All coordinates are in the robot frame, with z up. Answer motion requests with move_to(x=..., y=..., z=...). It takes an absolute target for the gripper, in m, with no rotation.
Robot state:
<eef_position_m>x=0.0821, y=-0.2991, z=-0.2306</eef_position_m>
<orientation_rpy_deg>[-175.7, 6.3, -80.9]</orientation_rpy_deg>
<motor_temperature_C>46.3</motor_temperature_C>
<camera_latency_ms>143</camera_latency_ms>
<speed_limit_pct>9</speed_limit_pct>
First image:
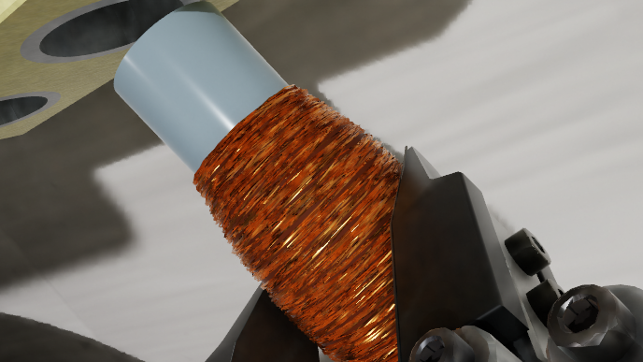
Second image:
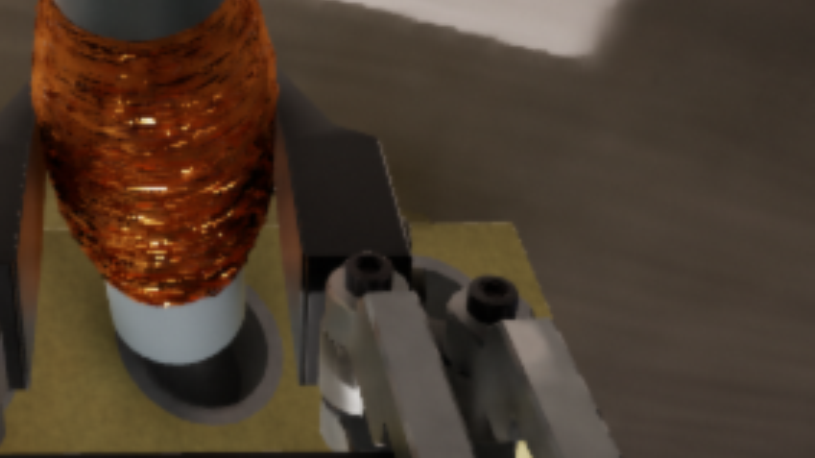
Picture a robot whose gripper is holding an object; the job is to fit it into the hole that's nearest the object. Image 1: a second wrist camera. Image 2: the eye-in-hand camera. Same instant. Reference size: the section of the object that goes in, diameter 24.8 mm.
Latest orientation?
[-175.7, 6.3, -80.9]
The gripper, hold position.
move_to(x=0.0821, y=-0.2991, z=-0.2306)
